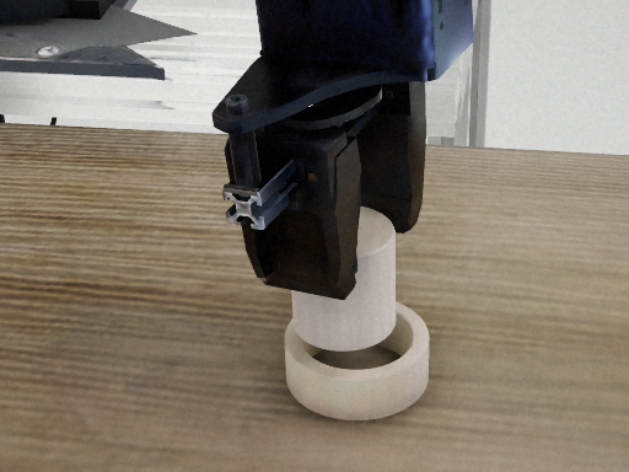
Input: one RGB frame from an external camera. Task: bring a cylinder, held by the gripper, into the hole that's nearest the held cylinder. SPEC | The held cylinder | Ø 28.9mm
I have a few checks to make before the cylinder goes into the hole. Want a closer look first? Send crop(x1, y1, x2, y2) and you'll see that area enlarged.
crop(220, 222, 470, 472)
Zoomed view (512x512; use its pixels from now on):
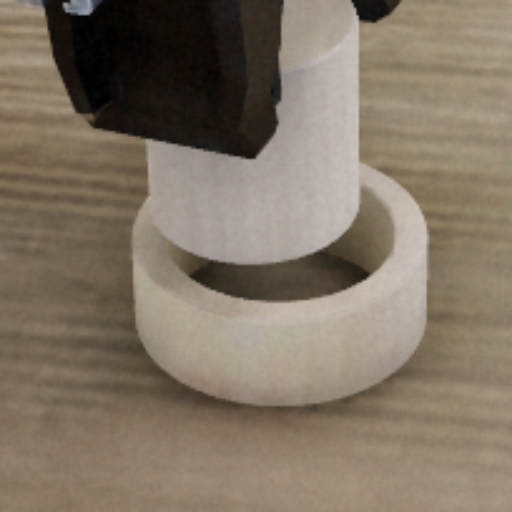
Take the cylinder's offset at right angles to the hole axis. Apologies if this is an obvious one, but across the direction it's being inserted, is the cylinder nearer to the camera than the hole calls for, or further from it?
further
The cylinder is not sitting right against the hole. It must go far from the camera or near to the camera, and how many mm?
Near to the camera, by 1.0 mm.
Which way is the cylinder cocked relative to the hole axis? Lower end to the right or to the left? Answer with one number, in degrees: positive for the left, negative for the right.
-1
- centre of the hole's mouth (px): (279, 229)
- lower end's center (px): (254, 203)
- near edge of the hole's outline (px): (280, 300)
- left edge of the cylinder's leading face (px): (150, 205)
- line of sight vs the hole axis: 54°
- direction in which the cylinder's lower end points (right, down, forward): [0.04, 0.85, 0.52]
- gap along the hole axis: 3.8 mm
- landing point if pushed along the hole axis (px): (255, 225)
